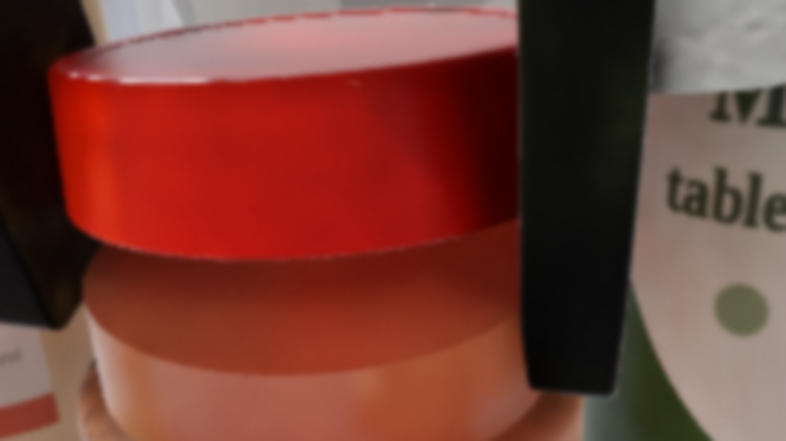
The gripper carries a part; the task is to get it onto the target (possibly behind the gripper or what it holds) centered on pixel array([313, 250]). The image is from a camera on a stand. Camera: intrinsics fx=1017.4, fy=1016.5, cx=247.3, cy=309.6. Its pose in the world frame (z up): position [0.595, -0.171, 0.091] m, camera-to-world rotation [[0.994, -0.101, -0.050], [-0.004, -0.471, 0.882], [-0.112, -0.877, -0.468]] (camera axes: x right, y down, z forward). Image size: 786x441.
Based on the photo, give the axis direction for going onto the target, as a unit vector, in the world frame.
[0.00, 0.00, -1.00]

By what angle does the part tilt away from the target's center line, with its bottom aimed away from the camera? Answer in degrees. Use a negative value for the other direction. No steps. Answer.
-7

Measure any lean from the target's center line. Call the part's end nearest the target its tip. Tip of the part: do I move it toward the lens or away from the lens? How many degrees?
Away from the lens, 7°

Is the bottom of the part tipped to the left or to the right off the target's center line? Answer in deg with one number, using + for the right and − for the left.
-1

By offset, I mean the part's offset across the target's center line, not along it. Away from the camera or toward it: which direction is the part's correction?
Toward the camera.

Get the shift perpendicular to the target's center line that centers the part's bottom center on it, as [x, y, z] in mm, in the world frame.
[-0.7, -8.2, 0.0]

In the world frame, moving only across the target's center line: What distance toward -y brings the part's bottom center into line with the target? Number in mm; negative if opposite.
8.2

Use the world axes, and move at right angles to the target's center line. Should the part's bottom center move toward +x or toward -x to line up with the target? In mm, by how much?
0.7 mm -x
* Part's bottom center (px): (313, 180)
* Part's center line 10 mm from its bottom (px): (305, 69)
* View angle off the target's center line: 65°
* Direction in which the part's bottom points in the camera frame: [0.09, 0.93, 0.36]
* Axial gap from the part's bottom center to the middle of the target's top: 3.1 mm
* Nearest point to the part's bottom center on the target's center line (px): (310, 216)
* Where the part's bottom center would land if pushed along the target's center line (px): (316, 212)
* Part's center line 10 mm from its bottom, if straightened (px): (304, 72)
